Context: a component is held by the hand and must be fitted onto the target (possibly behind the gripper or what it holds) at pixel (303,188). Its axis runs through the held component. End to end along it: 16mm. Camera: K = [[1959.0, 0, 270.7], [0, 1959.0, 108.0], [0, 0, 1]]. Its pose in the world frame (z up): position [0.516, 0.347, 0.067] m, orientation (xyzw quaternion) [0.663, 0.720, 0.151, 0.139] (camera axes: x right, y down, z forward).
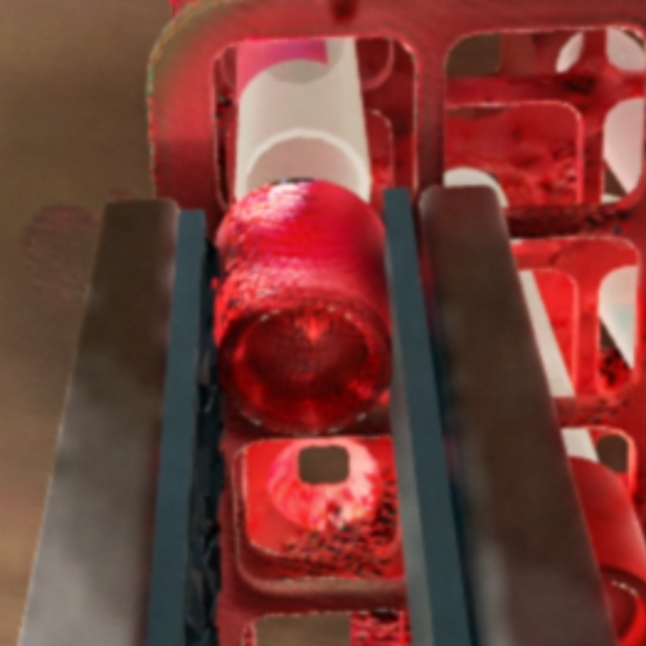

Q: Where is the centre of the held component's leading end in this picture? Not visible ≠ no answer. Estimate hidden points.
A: (301, 250)

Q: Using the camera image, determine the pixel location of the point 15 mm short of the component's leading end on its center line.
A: (305, 356)

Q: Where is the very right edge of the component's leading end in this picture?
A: (388, 247)

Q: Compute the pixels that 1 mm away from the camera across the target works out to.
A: 10.8

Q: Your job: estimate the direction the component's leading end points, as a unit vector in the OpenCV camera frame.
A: [-0.01, -0.48, 0.88]

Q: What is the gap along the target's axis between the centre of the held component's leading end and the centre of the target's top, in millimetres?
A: 1.5 mm

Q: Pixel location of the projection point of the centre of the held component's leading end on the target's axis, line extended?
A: (303, 196)

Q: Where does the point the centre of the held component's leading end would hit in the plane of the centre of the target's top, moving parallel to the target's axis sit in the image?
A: (301, 241)

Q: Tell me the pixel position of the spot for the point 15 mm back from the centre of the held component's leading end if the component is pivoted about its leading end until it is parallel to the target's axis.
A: (304, 342)

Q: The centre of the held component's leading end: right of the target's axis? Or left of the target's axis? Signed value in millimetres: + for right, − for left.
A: -0.3

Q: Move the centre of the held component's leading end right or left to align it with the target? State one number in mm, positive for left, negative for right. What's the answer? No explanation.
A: -0.3

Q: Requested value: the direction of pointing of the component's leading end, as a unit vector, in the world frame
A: [-0.08, -0.01, -1.00]

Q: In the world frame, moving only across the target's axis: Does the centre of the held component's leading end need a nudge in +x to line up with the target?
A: no

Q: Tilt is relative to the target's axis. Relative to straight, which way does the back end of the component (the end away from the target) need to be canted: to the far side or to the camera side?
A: Camera side

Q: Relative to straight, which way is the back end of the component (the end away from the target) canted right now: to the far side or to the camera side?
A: Far side

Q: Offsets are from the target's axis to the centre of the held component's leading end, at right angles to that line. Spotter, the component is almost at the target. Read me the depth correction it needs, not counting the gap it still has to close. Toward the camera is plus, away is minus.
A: +5.0 mm

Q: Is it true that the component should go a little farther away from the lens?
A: No

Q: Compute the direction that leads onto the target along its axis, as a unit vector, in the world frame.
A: [0.00, 0.00, -1.00]
